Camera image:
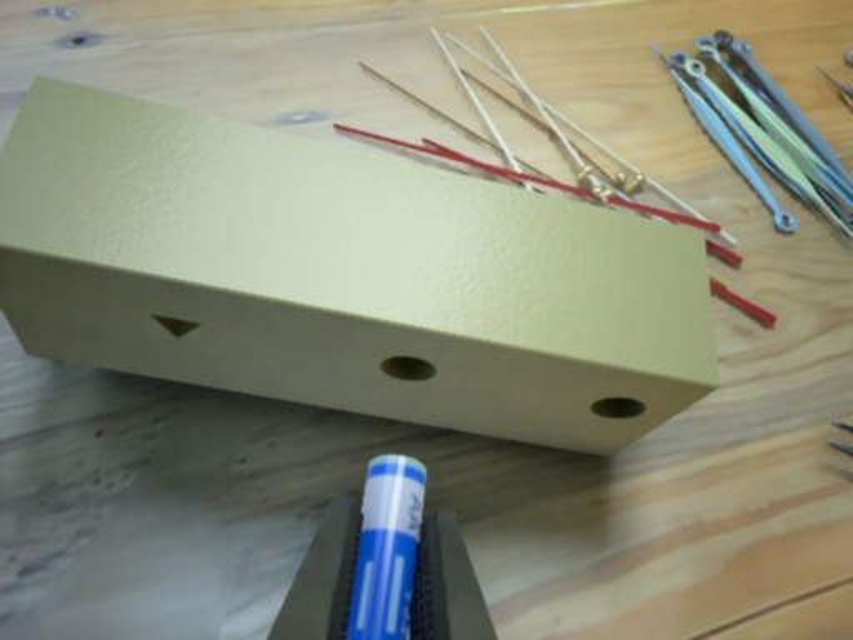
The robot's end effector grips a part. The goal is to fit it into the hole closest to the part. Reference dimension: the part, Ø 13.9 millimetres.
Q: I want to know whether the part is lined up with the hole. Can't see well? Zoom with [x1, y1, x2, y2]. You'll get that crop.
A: [140, 160, 620, 640]
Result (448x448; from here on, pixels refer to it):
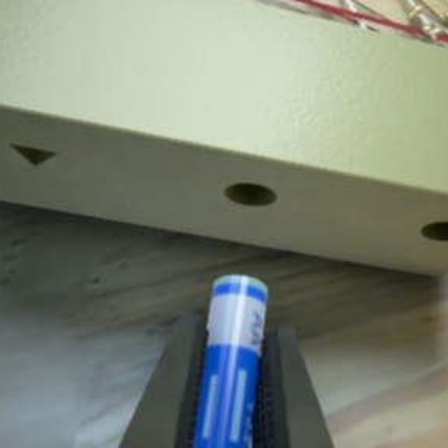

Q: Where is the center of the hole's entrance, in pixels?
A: [250, 195]

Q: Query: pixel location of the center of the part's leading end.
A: [241, 285]

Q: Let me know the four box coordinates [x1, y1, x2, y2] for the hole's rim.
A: [224, 183, 277, 206]

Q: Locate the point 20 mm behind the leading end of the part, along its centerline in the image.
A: [230, 361]

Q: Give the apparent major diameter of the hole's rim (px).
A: 53 px

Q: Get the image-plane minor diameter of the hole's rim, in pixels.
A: 22 px

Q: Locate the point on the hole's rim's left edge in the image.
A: [224, 192]

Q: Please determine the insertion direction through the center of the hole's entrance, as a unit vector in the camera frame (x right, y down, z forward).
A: [0.09, -0.87, 0.48]

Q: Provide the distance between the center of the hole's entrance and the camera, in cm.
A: 19.5 cm

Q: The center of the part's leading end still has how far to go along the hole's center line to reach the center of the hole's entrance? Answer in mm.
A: 26.0 mm

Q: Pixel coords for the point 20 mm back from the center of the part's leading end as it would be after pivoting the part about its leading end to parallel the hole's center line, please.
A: [232, 363]

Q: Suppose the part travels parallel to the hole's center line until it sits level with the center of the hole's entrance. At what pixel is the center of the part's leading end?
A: [251, 194]

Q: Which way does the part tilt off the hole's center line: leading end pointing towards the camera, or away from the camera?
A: Away

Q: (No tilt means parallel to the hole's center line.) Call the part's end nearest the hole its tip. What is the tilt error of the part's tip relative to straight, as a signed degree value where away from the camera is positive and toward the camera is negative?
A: +5°
